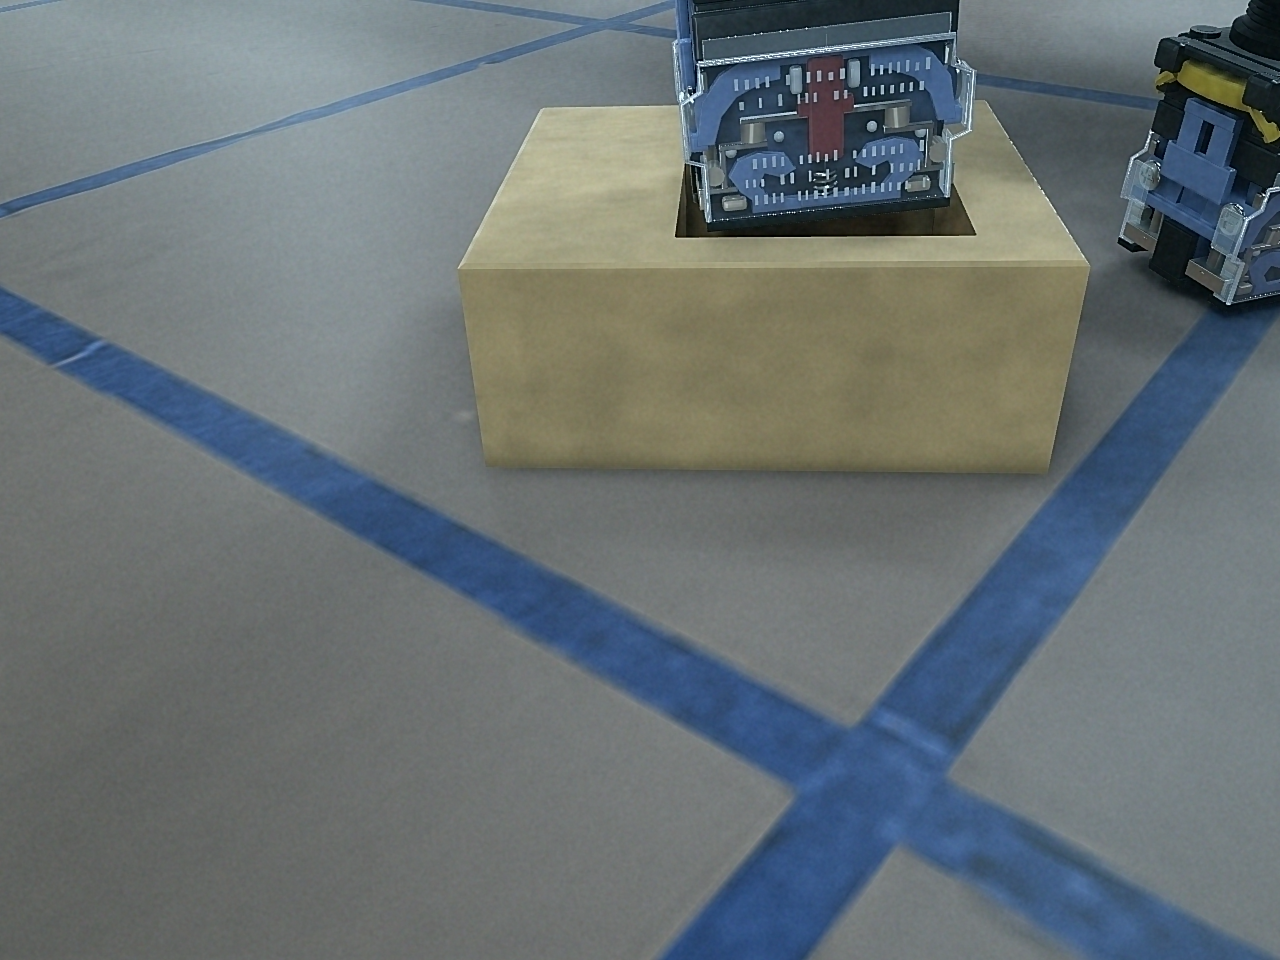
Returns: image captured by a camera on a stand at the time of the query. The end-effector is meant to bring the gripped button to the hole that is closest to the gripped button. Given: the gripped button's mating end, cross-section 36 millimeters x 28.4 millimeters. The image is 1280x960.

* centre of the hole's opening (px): (817, 193)
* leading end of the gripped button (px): (813, 180)
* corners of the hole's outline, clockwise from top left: (685, 159), (941, 155), (977, 235), (674, 237)
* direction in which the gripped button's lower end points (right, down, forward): [0.11, 0.80, 0.59]
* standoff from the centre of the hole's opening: 2 mm
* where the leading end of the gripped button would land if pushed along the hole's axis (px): (812, 194)
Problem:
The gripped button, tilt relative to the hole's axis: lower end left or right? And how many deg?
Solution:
right, 4°
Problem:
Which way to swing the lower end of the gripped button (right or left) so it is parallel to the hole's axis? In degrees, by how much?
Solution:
left, 4°
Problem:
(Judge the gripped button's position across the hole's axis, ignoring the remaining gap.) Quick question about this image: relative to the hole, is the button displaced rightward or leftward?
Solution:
It's displaced leftward.
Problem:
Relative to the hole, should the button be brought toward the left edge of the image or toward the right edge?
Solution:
It should be brought toward the right edge.
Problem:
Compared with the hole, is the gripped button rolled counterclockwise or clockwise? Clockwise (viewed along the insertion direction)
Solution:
counterclockwise
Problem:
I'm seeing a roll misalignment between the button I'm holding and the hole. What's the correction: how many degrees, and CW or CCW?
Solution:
5° CW
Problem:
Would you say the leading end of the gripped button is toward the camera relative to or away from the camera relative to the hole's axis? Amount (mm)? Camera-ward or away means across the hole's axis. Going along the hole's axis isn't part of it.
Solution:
0 mm
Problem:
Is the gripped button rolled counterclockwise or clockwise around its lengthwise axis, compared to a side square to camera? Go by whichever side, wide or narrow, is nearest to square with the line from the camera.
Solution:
counterclockwise
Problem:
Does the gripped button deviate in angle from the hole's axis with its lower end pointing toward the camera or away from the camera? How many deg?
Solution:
away, 2°
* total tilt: 4°
